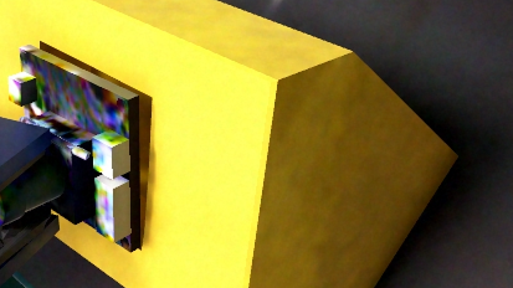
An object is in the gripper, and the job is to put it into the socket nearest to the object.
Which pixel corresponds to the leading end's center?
(84, 143)

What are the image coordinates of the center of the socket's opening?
(90, 143)

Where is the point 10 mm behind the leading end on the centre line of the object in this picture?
(49, 158)

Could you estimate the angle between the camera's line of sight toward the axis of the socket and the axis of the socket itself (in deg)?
55

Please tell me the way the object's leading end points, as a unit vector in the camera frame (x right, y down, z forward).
[0.74, -0.32, 0.59]

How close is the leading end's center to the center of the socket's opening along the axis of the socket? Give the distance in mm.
1.7 mm

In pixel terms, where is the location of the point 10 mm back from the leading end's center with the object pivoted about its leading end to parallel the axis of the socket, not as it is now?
(49, 156)

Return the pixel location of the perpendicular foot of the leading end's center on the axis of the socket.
(84, 146)

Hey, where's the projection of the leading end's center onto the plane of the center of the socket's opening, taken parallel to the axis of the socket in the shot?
(89, 141)

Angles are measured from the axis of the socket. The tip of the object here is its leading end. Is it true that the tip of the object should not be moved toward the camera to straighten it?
Yes

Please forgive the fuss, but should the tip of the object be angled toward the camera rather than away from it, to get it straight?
No

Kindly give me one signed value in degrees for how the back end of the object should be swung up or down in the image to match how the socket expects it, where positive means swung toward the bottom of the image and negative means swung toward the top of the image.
-2°

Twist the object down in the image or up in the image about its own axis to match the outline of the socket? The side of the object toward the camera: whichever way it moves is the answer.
down

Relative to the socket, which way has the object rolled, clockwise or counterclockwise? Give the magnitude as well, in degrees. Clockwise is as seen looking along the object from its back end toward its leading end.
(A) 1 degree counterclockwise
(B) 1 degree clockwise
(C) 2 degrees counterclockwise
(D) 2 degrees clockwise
C

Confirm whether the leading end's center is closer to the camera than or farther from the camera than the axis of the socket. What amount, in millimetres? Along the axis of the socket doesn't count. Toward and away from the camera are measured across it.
0.2 mm closer

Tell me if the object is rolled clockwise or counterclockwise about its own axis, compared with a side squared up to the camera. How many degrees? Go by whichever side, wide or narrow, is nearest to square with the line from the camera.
35 degrees clockwise
